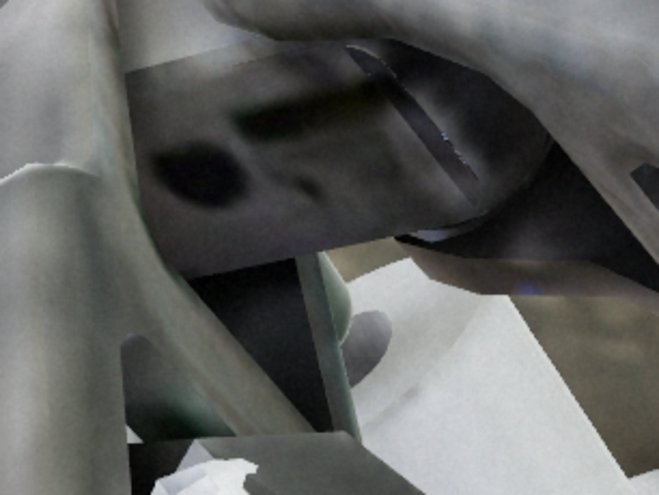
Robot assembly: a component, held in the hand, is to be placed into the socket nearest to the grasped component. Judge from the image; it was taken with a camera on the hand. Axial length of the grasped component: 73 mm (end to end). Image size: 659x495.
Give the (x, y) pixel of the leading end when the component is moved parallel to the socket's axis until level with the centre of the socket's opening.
(326, 379)
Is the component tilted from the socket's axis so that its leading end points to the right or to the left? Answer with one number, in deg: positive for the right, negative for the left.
1
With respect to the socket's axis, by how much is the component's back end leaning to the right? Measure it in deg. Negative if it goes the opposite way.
-1
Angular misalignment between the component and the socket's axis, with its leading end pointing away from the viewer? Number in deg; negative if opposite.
0
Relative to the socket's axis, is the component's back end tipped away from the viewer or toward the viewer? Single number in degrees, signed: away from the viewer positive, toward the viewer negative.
0
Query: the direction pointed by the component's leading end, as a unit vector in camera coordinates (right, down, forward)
[0.56, 0.83, 0.05]
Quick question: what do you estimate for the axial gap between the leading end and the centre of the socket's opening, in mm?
2.6
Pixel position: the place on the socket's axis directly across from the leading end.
(310, 335)
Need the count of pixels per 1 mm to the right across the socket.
13.2
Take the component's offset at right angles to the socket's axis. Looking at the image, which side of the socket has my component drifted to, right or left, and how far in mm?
Left, 0.8 mm
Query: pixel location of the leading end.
(307, 350)
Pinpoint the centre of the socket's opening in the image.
(328, 364)
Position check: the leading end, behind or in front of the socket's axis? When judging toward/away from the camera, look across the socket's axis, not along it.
In front
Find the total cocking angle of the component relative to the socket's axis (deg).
1
